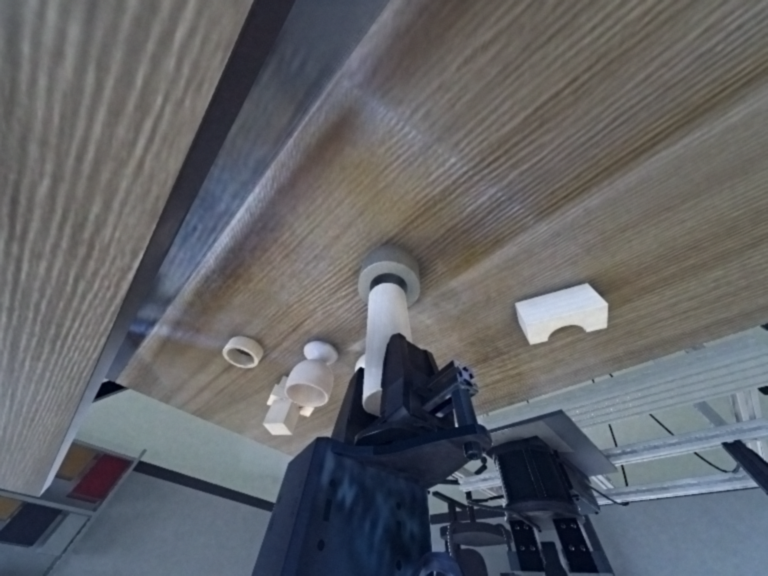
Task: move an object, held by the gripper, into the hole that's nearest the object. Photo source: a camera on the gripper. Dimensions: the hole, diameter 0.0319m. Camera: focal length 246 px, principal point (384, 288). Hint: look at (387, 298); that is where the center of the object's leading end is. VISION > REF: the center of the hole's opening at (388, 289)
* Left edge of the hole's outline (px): (369, 287)
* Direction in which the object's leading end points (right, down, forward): [-0.02, -0.56, 0.83]
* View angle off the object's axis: 36 degrees
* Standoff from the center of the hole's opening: 8.2 mm
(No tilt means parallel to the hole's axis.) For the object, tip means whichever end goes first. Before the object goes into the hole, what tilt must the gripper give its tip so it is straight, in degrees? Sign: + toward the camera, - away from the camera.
+3°
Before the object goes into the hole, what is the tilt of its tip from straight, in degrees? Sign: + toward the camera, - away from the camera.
-3°
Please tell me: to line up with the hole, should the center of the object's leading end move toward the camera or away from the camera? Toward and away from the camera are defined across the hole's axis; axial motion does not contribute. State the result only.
Toward
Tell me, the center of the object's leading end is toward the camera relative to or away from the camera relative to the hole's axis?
Away
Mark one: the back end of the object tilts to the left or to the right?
right
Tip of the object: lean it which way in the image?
Right
